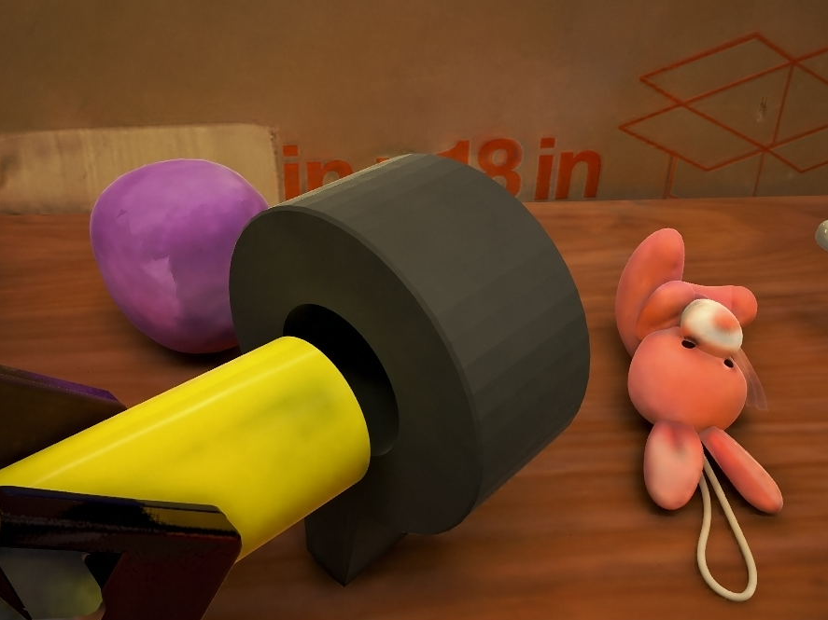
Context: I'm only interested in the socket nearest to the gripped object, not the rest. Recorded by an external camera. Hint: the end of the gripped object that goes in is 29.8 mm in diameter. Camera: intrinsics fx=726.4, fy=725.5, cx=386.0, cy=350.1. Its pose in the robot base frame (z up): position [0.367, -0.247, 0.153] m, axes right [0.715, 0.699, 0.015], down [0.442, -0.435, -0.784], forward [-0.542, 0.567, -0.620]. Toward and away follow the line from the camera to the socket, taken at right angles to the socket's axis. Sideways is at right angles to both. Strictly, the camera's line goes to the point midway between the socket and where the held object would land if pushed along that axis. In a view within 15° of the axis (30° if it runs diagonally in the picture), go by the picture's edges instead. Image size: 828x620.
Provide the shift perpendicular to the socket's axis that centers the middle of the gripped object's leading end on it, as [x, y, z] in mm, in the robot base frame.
[0.2, 0.0, 3.8]
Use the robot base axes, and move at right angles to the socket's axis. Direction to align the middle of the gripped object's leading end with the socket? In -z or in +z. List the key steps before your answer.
Move down in the image ≈ -2.4 mm, along [0.76, 0.00, -0.65]
Move away from the camera ≈ -3.0 mm, along [-0.65, 0.00, -0.76]
z: -2.4 × -0.65 + -3.0 × -0.76 = 3.8 mm
=> +z
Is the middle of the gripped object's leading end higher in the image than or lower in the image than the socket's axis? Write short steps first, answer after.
Leading end at [316, 410], socket at [337, 382]
Gap along the axis ≈ 5.2 mm
Pushed straight in, it lands at [337, 397]
Its miss has a component of 12.8 px down in the image
Scale that way ≈ 5.42 px/mm
Offset = 12.8 / 5.42 = 2.4 mm
=> lower
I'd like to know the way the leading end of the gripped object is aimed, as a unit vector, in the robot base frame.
[0.03, 1.00, -0.04]
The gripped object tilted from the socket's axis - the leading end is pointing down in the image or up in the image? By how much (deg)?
down, 3°
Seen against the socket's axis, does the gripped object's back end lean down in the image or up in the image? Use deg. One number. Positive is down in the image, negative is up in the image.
-3
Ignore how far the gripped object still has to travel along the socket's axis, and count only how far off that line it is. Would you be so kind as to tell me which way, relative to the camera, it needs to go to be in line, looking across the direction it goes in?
Toward the camera
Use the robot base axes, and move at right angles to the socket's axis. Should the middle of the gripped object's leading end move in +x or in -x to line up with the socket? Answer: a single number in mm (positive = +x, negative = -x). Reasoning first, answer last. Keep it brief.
Move down in the image ≈ -2.4 mm, along [0.76, 0.00, -0.65]
Move away from the camera ≈ -3.0 mm, along [-0.65, 0.00, -0.76]
x: -2.4 × 0.76 + -3.0 × -0.65 = 0.1 mm
=> +0.1
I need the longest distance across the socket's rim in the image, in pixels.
171 px
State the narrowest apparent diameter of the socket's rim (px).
86 px
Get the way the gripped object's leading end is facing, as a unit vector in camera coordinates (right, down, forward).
[0.72, -0.39, 0.57]
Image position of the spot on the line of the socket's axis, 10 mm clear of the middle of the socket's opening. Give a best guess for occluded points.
[295, 408]
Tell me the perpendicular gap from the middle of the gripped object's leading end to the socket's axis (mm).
3.8 mm
